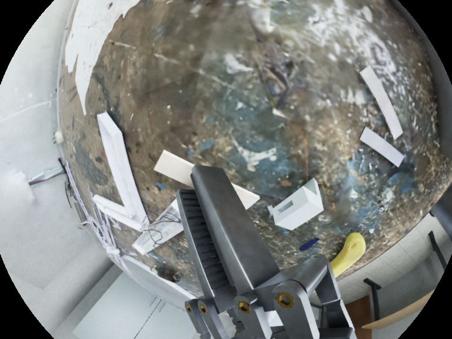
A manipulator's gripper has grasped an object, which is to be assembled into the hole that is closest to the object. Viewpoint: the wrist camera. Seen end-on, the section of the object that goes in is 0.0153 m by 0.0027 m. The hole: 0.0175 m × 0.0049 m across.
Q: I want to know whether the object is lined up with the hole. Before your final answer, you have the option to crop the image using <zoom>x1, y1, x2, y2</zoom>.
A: <zoom>220, 150, 320, 250</zoom>
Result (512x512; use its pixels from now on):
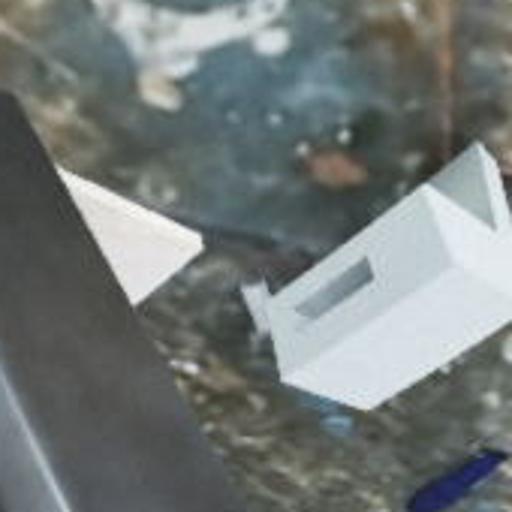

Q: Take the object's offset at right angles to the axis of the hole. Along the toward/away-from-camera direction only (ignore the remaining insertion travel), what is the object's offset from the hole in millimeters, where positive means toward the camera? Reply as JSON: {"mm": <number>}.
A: {"mm": -2}

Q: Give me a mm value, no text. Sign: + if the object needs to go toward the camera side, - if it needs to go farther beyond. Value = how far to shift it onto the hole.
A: 2

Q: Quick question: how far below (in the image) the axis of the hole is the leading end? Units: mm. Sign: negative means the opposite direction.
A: 7

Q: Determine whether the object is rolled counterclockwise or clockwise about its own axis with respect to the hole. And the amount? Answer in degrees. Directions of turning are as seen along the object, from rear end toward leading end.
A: Counterclockwise, 3.3°

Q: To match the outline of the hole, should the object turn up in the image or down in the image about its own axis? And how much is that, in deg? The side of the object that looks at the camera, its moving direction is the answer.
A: Down, 3.3°
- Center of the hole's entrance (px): [331, 295]
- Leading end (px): [167, 271]
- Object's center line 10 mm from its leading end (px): [114, 248]
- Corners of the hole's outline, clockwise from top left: [290, 309], [367, 255], [374, 279], [296, 333]
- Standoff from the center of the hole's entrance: 31 mm
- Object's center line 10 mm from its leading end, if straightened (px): [114, 248]
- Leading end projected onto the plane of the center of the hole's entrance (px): [305, 330]
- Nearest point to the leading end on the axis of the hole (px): [195, 230]
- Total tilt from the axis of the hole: 0.4°
